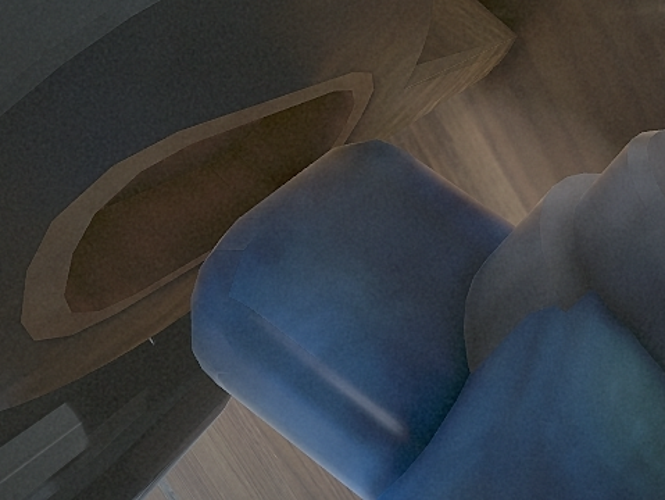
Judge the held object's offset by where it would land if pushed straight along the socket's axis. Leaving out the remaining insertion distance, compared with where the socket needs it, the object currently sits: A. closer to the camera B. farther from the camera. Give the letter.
B
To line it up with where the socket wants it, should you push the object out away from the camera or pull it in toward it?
Pull in
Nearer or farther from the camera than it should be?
farther
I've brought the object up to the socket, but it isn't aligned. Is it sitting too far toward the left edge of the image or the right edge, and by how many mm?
The right edge, 1.0 mm
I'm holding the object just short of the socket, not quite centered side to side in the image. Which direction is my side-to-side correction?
Leftward.
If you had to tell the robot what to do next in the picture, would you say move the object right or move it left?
I'd say move it left.
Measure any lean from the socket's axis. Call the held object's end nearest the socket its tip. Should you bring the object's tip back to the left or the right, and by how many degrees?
The right, 9°
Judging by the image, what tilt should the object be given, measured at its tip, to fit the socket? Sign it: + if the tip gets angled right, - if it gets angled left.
9°
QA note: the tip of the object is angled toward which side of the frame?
Left
